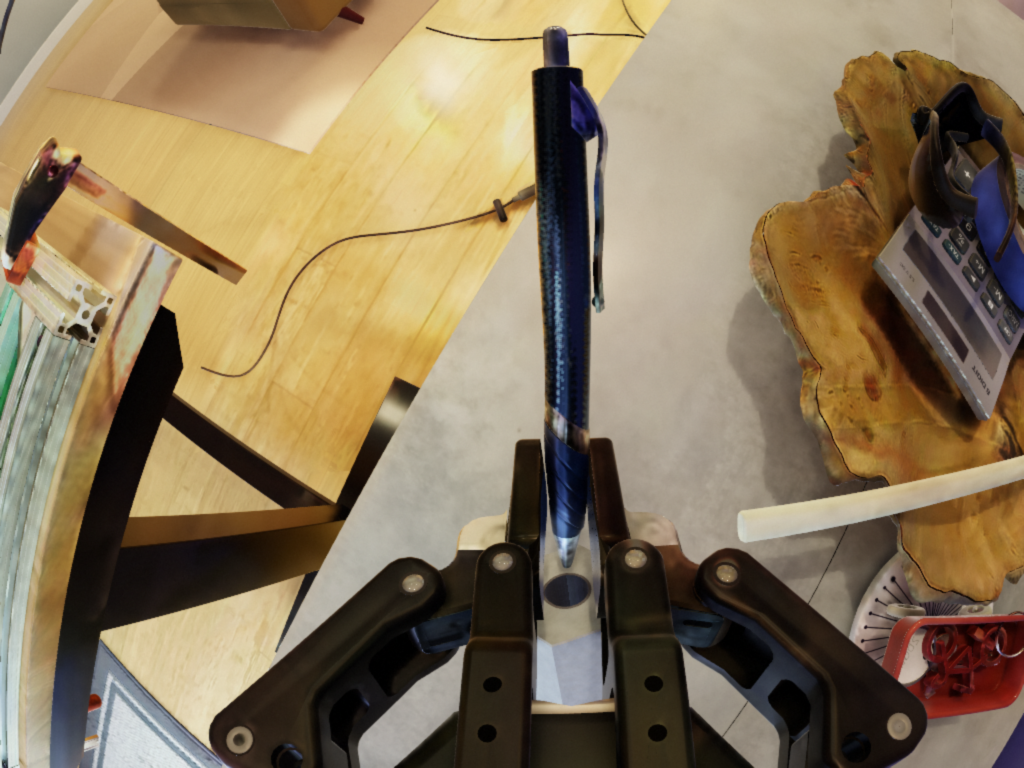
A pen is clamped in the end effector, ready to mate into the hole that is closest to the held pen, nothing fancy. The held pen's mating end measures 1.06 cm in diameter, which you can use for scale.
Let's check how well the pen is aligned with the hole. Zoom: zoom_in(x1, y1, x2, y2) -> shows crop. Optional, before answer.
zoom_in(480, 470, 670, 660)
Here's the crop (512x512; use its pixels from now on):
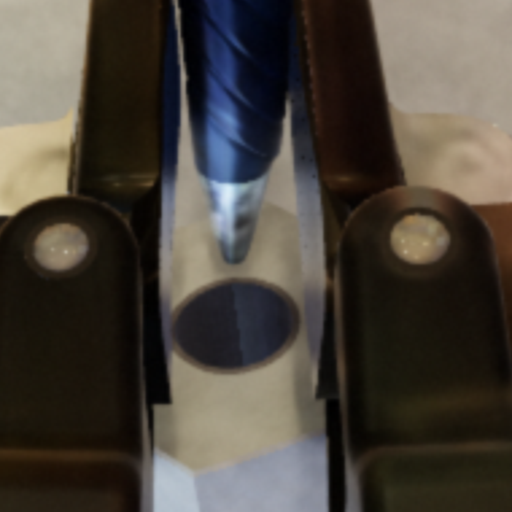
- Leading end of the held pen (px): (233, 255)
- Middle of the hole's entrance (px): (233, 324)
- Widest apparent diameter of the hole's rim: 119 px
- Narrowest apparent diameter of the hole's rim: 84 px
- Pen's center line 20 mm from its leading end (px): (235, 122)
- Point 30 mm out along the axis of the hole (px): (204, 122)
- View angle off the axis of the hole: 43.0 degrees
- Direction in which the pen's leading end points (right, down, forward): [0.05, 0.91, 0.41]
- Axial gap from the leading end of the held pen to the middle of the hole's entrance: 4 mm
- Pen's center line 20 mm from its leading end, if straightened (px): (215, 122)
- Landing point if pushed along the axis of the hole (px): (237, 280)
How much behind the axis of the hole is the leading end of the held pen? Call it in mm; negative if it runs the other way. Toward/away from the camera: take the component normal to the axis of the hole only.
7
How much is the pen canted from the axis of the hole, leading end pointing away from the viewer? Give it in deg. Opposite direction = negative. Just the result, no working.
0.9
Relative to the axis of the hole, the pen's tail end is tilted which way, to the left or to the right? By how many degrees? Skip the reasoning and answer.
Right, 6.1 degrees
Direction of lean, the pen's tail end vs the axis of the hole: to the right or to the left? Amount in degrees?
Right, 6.1 degrees
